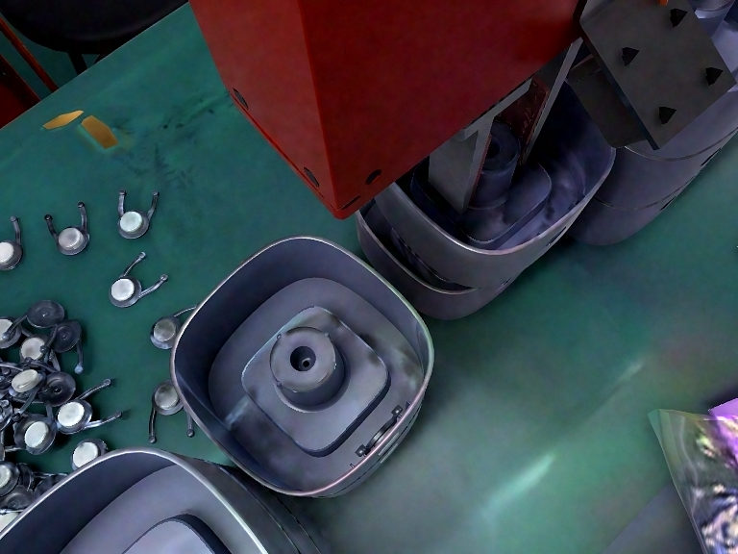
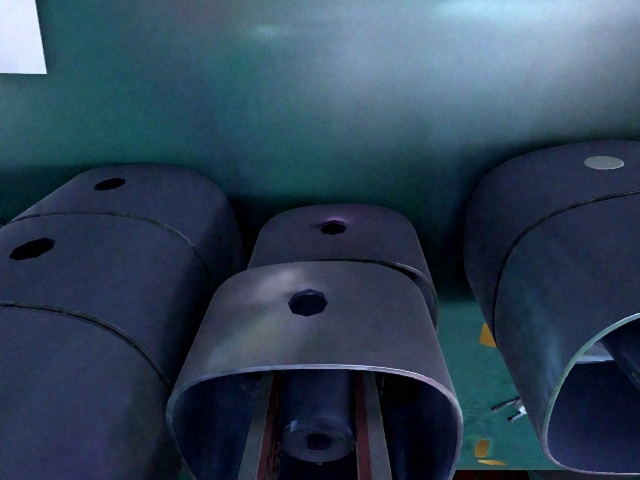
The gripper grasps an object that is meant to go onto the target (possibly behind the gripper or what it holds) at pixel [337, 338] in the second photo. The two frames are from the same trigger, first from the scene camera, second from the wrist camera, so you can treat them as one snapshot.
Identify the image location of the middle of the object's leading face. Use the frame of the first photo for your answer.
(475, 189)
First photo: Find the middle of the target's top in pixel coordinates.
(453, 197)
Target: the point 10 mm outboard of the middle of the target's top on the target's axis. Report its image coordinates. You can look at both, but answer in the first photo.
(455, 187)
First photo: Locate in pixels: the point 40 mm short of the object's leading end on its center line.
(489, 142)
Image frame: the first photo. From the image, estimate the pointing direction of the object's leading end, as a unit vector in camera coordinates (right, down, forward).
[0.03, 0.31, 0.95]
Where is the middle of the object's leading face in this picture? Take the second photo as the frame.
(320, 345)
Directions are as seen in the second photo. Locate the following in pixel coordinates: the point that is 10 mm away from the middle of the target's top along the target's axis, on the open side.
(337, 358)
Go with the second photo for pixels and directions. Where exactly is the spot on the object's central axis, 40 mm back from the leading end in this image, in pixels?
(316, 450)
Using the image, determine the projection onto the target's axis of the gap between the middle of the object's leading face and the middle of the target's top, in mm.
8 mm
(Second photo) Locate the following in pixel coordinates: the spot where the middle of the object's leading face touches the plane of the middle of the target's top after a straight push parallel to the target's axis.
(321, 328)
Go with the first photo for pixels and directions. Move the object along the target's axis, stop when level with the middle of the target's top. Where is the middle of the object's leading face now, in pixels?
(473, 198)
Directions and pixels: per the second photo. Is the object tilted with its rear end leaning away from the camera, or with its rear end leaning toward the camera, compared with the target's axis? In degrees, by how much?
Toward, 2°
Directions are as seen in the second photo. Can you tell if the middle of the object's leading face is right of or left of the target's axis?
Left
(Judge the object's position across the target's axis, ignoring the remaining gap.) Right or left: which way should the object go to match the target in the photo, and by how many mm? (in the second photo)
Right, 7 mm
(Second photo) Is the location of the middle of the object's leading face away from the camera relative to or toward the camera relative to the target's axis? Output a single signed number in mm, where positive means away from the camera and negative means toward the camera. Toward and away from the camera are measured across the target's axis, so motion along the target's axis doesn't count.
-6
